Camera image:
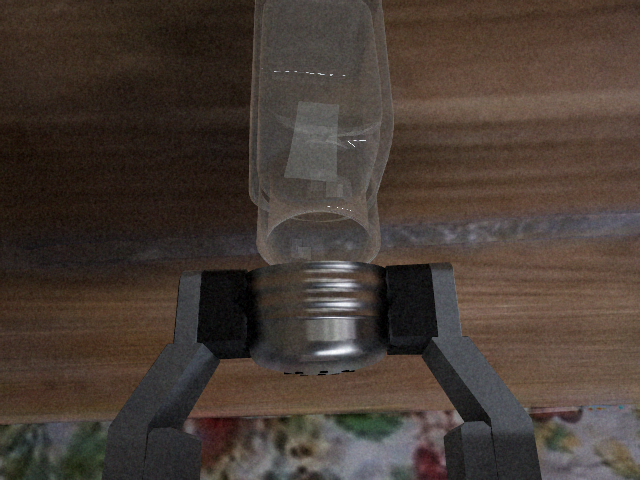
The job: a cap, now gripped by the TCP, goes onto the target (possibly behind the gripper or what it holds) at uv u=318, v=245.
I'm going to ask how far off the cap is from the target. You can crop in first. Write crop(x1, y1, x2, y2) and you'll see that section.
crop(140, 140, 410, 410)
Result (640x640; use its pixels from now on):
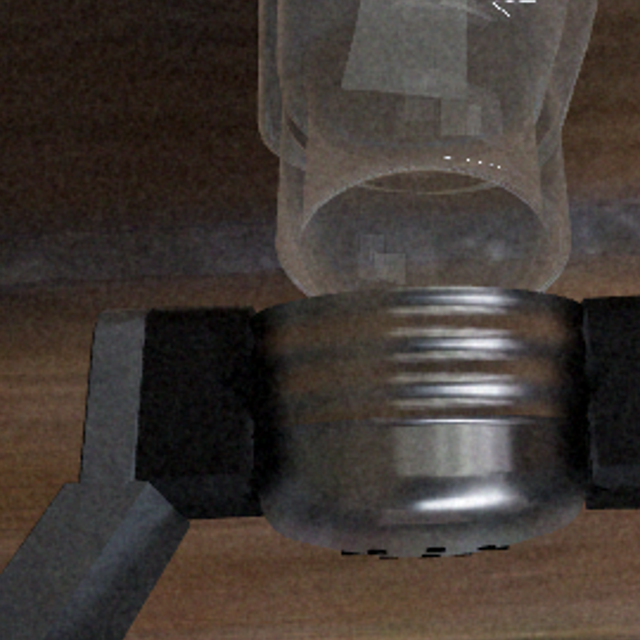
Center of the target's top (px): (424, 250)
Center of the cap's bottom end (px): (417, 320)
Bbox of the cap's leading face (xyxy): [249, 286, 584, 347]
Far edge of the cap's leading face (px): (417, 346)
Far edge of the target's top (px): (425, 331)
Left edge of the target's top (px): (274, 253)
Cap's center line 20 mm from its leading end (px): (424, 530)
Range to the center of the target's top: 13.3 cm
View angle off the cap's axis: 80°
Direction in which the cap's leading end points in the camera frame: [-0.04, -0.97, 0.24]
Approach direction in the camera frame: [-0.02, -0.80, 0.60]
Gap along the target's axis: 9 mm
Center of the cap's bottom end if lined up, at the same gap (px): (425, 322)
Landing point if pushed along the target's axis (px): (416, 248)
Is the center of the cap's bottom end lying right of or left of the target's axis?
Left
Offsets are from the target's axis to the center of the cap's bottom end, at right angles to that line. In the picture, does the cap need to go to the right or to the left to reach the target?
It needs to go to the right.
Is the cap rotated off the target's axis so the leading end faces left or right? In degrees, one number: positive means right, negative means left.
-1
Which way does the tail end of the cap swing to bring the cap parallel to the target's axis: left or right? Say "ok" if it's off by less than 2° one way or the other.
ok
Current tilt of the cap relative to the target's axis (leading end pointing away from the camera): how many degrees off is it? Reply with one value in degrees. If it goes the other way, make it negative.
-23
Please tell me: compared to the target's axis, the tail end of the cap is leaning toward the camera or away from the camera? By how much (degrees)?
Away, 23°
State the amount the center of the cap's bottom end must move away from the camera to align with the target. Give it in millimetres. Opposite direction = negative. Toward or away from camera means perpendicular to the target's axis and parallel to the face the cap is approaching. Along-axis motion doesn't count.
0
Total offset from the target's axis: 1 mm
